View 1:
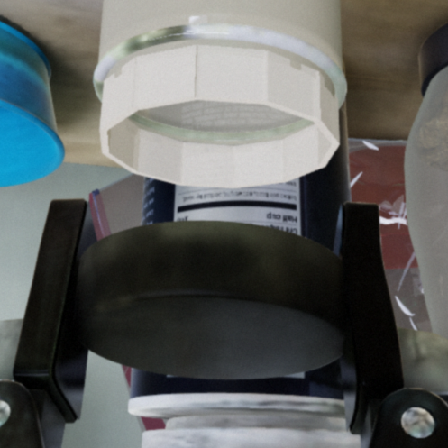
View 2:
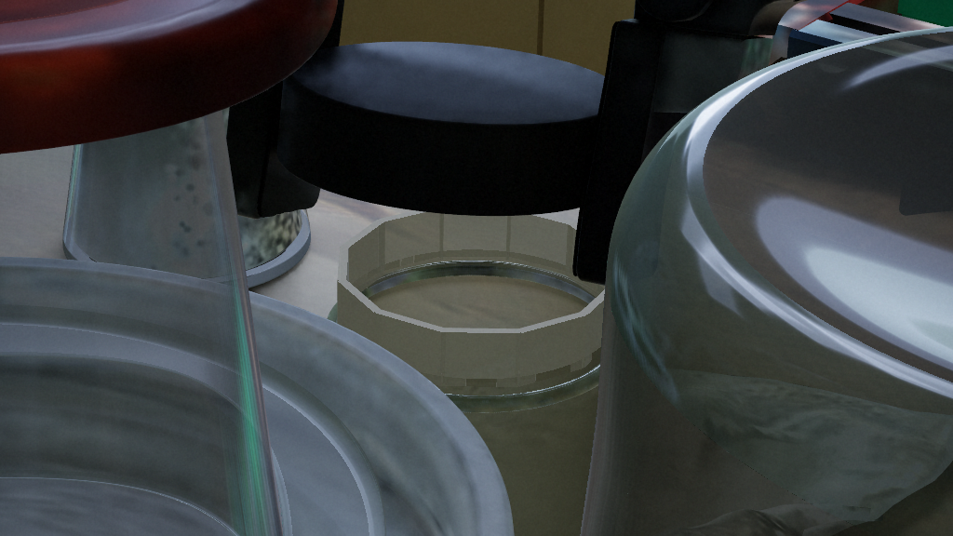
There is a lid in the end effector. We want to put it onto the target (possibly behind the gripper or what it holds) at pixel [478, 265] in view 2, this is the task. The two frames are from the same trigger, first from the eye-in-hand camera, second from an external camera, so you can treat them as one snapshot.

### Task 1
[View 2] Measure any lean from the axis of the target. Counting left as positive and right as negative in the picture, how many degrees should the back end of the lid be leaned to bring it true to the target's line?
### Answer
4°

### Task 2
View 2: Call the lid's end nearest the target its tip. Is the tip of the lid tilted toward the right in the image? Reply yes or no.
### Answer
no

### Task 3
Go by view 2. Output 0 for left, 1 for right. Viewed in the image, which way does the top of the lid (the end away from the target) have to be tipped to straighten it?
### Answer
0

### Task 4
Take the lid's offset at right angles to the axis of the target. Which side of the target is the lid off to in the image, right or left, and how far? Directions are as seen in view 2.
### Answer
Left, 4.8 mm

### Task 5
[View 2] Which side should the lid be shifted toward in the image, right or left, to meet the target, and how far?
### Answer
Right, 4.8 mm

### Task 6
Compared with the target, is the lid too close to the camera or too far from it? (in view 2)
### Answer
Too close

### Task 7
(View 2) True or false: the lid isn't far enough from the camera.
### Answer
True

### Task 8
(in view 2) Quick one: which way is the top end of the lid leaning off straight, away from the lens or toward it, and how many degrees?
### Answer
Away from the lens, 8°

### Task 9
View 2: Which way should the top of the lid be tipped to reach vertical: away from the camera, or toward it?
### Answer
toward

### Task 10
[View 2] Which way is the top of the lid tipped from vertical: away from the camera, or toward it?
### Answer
away
